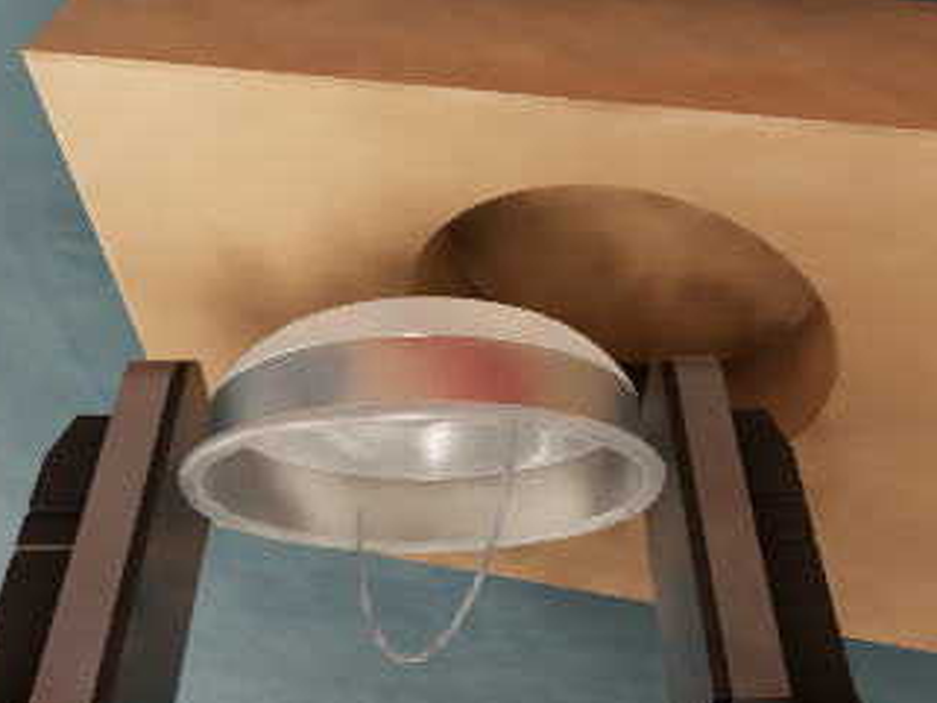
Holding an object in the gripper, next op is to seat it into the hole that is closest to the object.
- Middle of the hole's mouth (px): [613, 346]
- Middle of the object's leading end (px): [428, 360]
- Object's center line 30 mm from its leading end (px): [423, 648]
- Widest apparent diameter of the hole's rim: 441 px
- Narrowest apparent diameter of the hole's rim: 281 px
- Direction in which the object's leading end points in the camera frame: [-0.03, -0.83, 0.56]
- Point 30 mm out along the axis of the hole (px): [569, 581]
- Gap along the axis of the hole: 0.91 cm
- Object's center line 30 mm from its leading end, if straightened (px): [342, 612]
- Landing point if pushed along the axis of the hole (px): [449, 301]
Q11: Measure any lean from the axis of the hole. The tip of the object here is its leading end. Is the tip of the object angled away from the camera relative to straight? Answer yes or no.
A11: no
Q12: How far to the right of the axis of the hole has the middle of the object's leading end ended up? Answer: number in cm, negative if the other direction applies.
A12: -2.05
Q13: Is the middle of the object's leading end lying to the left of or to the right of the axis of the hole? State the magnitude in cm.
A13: Left, 2.05 cm
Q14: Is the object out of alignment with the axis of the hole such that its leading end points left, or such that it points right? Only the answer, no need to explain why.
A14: Left
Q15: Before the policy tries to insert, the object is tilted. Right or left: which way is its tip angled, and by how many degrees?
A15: Left, 16 degrees
